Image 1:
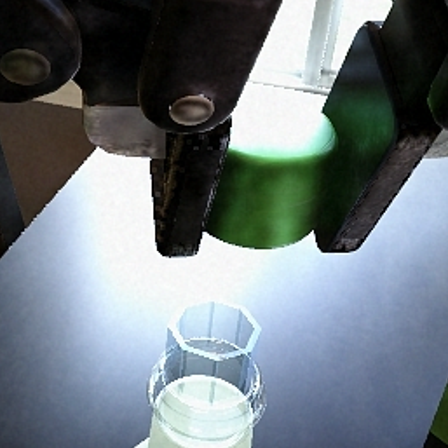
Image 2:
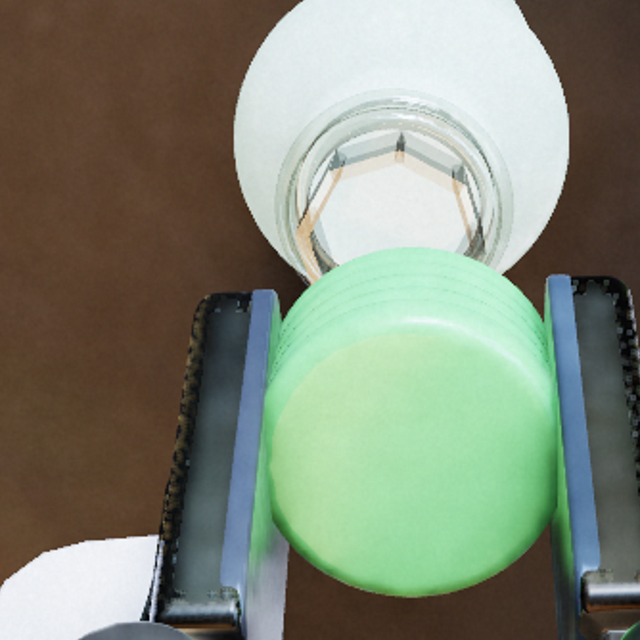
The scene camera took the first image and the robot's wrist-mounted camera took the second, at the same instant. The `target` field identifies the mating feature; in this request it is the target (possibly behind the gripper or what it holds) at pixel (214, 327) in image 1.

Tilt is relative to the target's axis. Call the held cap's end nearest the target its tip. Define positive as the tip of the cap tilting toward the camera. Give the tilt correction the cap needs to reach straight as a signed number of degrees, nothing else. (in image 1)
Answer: 5

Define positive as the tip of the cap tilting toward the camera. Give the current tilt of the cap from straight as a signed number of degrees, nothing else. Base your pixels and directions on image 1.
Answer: -5

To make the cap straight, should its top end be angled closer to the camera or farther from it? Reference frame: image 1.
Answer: It should be angled farther from the camera.

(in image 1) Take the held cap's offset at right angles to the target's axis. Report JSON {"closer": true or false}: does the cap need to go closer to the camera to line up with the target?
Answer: {"closer": false}

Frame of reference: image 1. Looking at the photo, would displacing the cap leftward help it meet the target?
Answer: Yes
